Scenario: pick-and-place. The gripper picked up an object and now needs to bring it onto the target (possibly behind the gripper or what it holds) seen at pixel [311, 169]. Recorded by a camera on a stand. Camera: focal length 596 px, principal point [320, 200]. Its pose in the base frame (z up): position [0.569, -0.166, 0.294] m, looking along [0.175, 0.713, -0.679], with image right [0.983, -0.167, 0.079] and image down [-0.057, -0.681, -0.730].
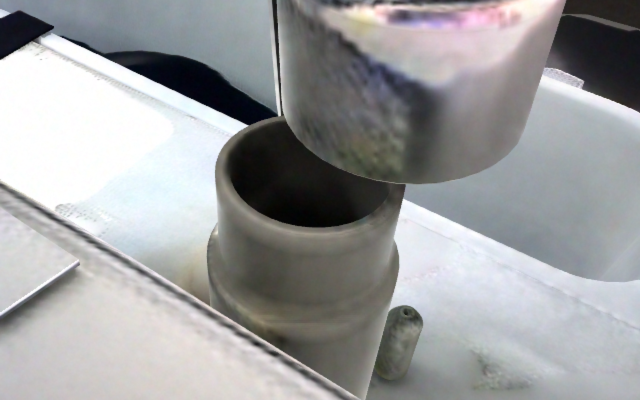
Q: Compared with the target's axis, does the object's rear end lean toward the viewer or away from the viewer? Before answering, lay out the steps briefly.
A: If it were straight, the object would be seen about 58° from end-on
It's seen about 54° from end-on
Its rear end leans 58 - 54 = 4° toward the viewer, so its lower end points away from the viewer
Answer: Toward

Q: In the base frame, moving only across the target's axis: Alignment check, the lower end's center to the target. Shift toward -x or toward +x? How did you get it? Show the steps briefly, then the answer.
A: Move to the right ≈ -21.8 mm, along [0.96, -0.29, 0.00]
Move away from the viewer ≈ -7.6 mm, along [0.29, 0.96, 0.00]
x: -21.8 × 0.96 + -7.6 × 0.29 = -23.1 mm
Answer: -x

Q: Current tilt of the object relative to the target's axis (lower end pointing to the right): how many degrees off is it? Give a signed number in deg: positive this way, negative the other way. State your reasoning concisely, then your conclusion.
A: Lower end at [401, 101]
20 mm back along its center line: [410, 34]
If it were straight, that would be at [415, 32]
The difference has a component of 5.3 px to the left
At about 4.15 px/mm, that's 5.3 / 4.15 = 1.3 mm
Its rear end leans asin(1.3 / 20) = 4° that way, so its lower end points to the right
Answer: 4

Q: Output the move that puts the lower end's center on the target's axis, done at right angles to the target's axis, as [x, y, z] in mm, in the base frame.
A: [-23.0, -0.8, 0.0]

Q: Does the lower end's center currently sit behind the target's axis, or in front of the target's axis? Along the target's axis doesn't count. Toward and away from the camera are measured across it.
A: Behind

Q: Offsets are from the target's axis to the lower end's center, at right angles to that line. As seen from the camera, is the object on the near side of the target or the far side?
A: far

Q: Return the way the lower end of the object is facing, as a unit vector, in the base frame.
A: [0.08, 0.04, -1.00]

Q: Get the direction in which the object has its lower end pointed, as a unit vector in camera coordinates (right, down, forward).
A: [-0.01, 0.69, 0.72]

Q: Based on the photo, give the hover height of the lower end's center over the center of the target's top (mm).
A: 21.3

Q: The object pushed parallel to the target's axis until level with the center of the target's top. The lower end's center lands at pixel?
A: [389, 163]
